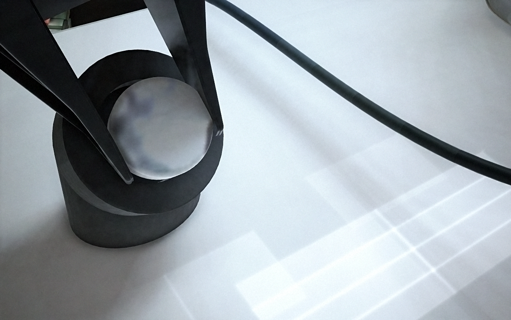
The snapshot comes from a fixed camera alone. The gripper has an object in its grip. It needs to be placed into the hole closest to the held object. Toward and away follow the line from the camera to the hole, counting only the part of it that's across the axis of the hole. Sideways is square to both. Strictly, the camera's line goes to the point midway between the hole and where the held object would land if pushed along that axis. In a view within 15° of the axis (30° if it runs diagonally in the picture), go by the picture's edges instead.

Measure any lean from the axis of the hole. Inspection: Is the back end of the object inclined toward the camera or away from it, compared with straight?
The back end is inclined 11° toward the camera.
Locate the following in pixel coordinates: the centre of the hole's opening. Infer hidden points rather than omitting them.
(148, 130)
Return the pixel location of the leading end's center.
(157, 131)
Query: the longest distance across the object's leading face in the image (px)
98 px
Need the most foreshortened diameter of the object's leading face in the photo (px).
94 px
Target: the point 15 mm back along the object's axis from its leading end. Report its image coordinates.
(161, 127)
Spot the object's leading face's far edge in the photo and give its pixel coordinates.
(199, 110)
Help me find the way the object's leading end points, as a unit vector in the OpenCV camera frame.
[-0.29, 0.07, 0.95]
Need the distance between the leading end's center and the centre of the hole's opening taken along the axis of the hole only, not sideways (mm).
8.8 mm
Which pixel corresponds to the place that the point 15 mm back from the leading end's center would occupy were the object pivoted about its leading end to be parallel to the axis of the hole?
(169, 126)
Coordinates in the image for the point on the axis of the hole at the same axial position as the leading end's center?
(155, 127)
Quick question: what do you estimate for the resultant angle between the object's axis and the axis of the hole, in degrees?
12 deg
